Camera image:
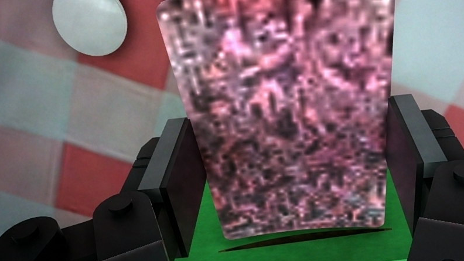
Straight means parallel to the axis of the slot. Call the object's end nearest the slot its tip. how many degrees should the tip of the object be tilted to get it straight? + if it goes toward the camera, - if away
+13°

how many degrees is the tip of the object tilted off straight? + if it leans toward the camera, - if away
-13°

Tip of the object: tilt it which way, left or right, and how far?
2° to the right
